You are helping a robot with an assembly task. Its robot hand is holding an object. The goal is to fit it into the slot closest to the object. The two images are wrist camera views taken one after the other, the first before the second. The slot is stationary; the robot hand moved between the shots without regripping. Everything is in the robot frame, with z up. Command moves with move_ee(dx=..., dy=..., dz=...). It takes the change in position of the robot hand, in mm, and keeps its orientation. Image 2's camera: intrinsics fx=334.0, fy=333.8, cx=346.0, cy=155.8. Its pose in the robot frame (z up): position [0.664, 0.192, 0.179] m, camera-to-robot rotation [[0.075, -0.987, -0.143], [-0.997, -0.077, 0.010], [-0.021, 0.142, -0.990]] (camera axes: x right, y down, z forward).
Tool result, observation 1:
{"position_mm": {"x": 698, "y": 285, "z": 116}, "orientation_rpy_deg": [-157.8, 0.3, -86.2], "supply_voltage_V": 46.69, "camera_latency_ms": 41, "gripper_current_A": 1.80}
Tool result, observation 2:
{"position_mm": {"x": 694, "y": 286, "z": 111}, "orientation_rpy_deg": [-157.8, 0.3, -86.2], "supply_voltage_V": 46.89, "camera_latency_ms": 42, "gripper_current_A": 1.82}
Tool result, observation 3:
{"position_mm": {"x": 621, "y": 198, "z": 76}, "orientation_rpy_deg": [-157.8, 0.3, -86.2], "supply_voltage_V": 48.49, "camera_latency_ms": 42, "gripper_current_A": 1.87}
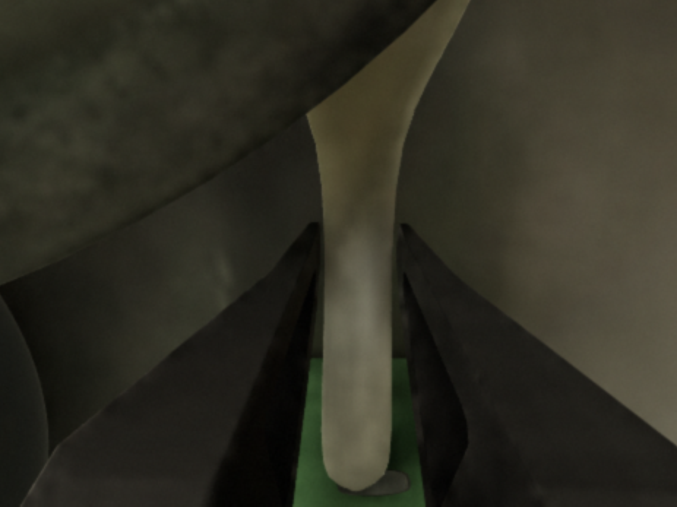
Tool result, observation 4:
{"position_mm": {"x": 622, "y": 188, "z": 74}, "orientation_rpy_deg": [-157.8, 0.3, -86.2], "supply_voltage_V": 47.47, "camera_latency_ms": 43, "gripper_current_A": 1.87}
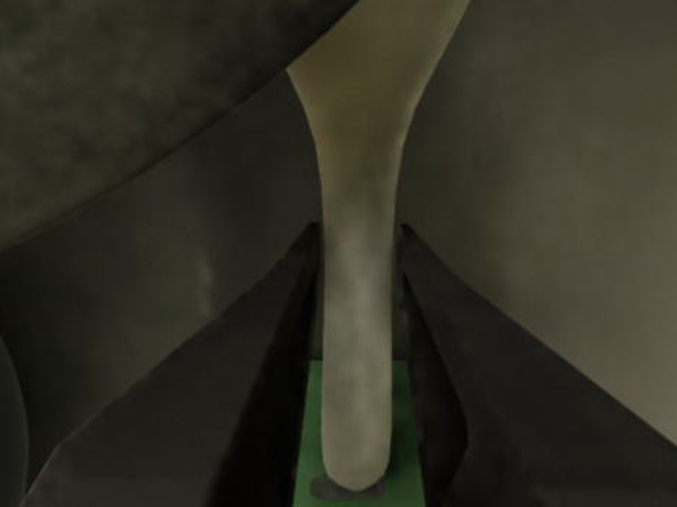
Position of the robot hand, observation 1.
{"x": 698, "y": 285, "z": 116}
